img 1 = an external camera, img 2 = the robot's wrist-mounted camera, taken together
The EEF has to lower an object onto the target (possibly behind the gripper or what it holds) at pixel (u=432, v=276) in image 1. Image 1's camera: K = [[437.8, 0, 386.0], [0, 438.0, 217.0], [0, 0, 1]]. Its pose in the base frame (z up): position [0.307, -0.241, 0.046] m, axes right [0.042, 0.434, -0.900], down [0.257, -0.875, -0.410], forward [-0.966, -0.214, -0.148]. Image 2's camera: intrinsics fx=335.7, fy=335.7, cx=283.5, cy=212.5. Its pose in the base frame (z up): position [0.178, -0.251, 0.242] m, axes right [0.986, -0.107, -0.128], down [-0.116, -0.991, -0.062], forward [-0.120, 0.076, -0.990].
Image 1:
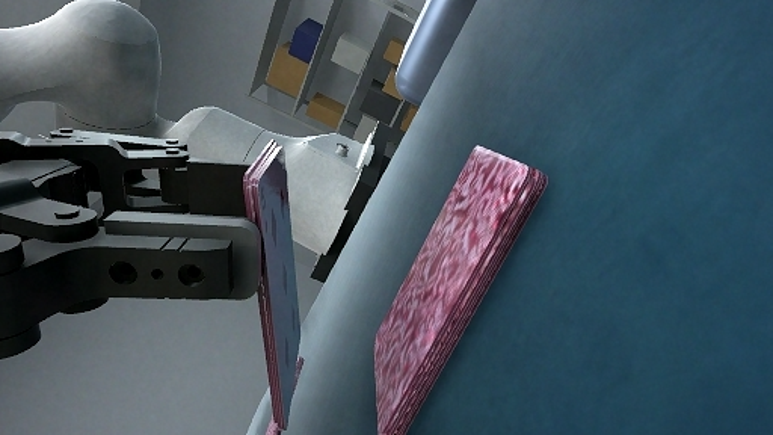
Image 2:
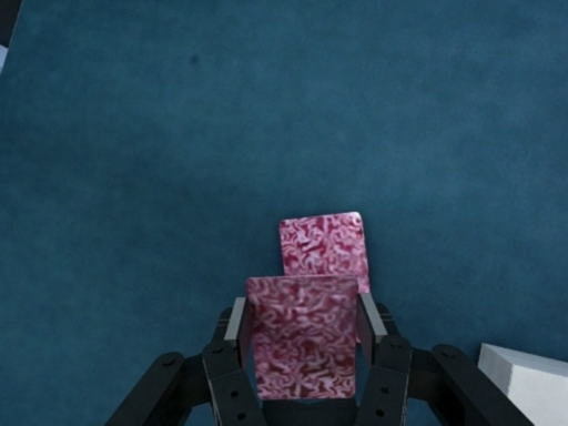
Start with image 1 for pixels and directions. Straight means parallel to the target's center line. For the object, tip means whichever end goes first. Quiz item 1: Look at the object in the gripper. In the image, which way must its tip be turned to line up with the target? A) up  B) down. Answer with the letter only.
B
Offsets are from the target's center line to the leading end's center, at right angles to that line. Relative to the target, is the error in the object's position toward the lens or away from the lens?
Away from the lens
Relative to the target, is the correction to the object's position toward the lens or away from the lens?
Toward the lens
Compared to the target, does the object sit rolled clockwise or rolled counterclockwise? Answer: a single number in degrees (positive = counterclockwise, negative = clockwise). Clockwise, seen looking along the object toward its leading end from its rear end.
-4
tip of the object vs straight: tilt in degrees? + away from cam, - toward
-7°
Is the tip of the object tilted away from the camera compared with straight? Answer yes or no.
no
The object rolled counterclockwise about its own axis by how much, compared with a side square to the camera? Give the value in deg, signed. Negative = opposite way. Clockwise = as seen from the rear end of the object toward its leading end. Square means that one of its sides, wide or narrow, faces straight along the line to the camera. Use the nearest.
-27
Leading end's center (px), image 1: (285, 278)
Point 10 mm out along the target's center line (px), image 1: (404, 264)
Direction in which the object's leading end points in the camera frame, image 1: [1.00, -0.04, 0.09]
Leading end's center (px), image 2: (305, 340)
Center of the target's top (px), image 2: (326, 279)
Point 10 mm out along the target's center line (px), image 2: (326, 281)
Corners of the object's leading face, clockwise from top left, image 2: (245, 278), (357, 272), (355, 393), (262, 396)
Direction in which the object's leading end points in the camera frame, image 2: [0.01, -0.39, 0.92]
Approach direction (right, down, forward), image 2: [0.13, 0.06, 0.99]
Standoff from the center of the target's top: 43.2 mm
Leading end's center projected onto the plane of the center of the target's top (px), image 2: (309, 321)
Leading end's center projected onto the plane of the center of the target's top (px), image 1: (392, 322)
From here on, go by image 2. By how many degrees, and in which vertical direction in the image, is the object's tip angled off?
26° up
